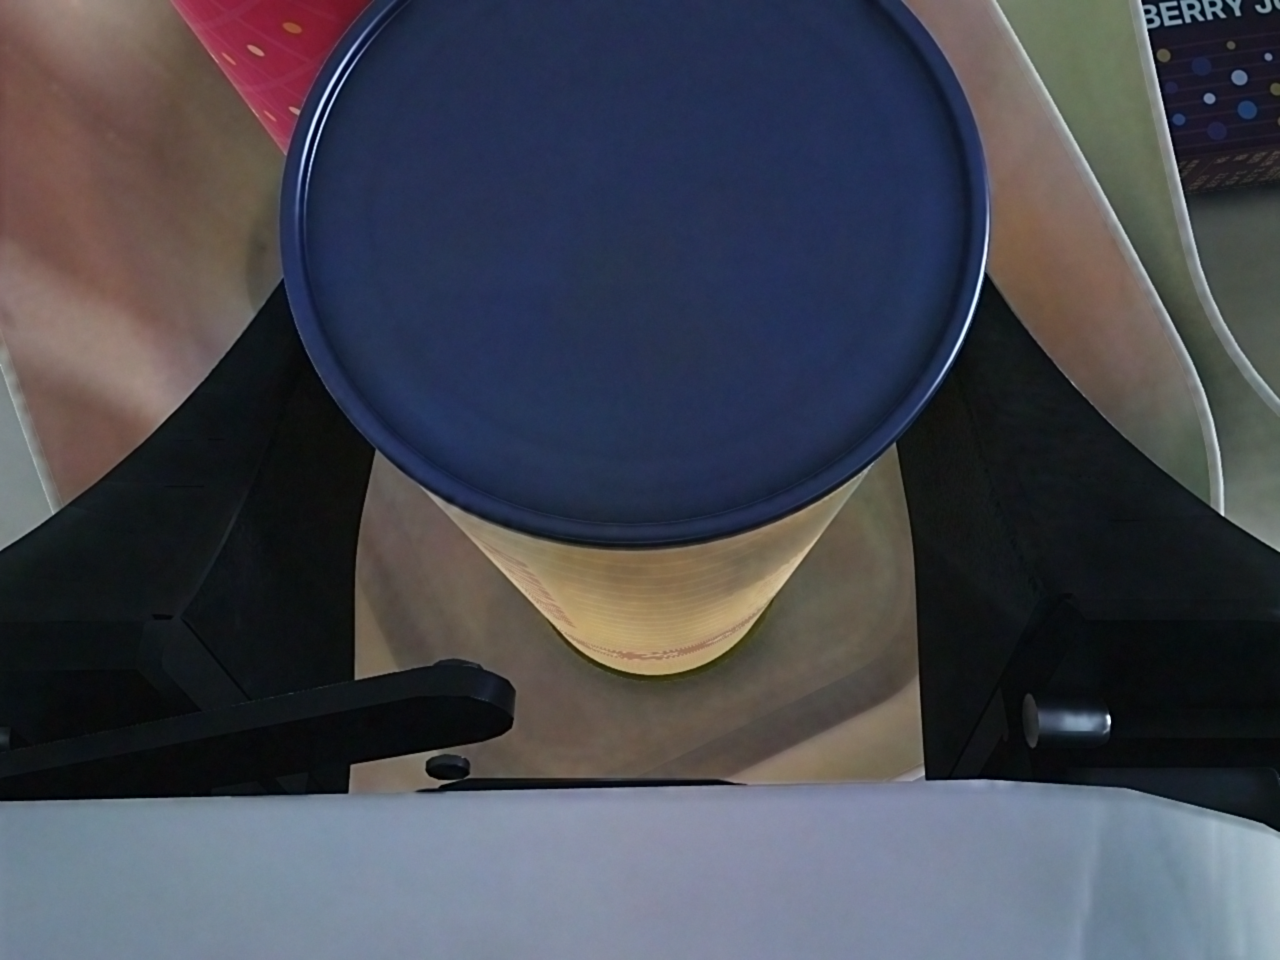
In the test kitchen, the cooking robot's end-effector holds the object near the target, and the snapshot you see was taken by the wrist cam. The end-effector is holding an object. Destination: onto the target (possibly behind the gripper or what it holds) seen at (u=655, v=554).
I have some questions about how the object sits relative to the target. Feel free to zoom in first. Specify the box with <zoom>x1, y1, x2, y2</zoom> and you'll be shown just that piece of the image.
<zoom>290, 150, 930, 790</zoom>
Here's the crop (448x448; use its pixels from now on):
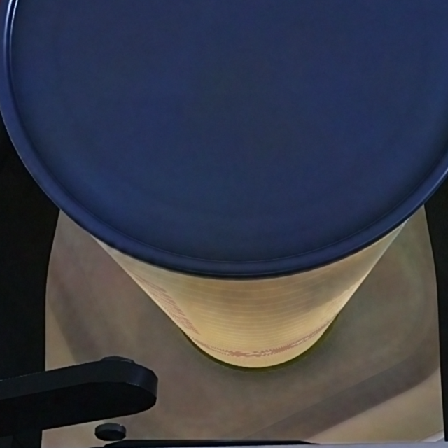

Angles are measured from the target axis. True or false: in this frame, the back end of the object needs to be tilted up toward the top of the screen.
False

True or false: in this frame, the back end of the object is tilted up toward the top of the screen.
True

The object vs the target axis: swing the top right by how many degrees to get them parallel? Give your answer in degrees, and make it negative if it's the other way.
-1
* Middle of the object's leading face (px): (254, 281)
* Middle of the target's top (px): (255, 283)
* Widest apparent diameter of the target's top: 177 px
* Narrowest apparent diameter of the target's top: 172 px
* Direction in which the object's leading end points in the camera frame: [0.02, 0.23, 0.97]

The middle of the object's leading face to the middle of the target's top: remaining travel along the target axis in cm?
Unclear when looking along the axis: about 0.00 to 3.10 cm. A side view would help.
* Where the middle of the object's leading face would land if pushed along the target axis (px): (255, 283)
